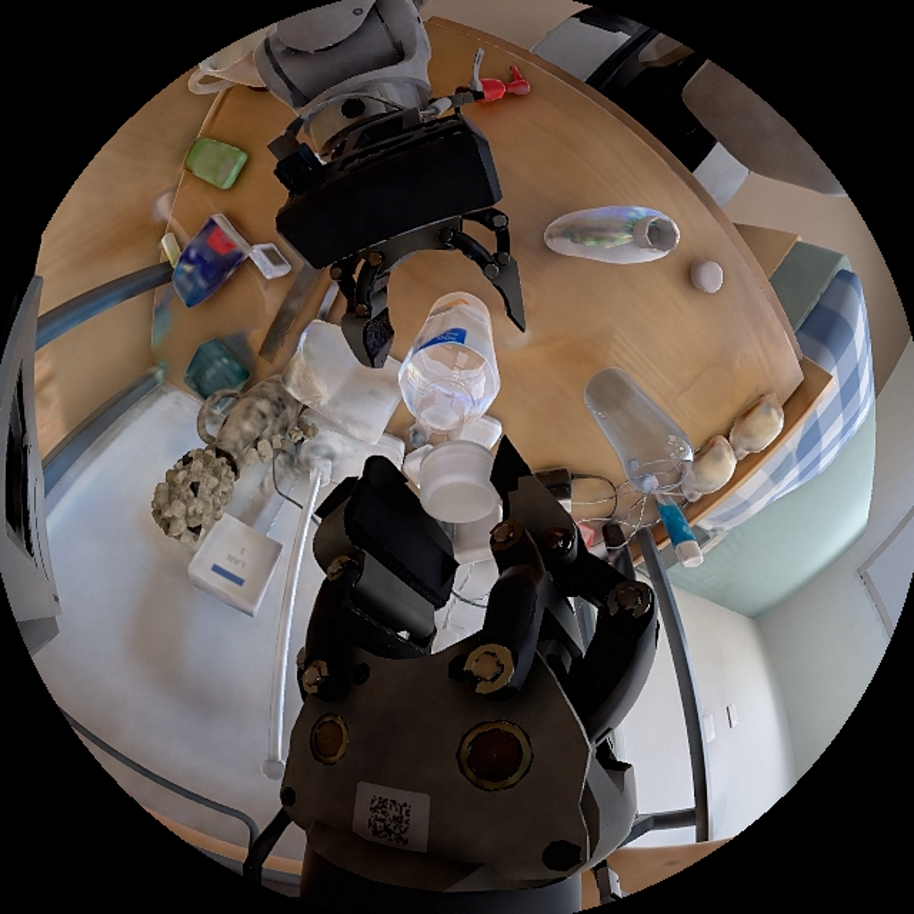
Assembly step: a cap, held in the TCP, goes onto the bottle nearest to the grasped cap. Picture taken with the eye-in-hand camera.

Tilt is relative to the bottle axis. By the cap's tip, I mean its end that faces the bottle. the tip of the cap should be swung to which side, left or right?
right

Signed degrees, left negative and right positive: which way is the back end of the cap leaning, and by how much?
+6°

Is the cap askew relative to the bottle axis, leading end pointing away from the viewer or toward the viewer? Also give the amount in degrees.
toward, 7°

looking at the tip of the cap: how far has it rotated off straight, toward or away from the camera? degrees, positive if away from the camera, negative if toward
-7°

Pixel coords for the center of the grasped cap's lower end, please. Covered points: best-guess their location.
(458, 467)

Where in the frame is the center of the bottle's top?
(438, 424)

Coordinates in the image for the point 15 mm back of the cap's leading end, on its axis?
(460, 498)

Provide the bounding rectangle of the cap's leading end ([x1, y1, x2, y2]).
[419, 439, 496, 491]

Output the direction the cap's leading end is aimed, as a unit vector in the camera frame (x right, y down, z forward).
[-0.05, -0.71, 0.70]

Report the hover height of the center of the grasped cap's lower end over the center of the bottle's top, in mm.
33.4 mm

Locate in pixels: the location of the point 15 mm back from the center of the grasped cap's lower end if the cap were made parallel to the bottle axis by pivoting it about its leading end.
(456, 494)

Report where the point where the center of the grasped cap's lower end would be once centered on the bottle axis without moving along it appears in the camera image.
(431, 468)

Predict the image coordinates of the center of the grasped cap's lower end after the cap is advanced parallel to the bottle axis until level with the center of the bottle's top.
(461, 423)

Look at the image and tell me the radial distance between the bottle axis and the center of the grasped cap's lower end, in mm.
10.8 mm
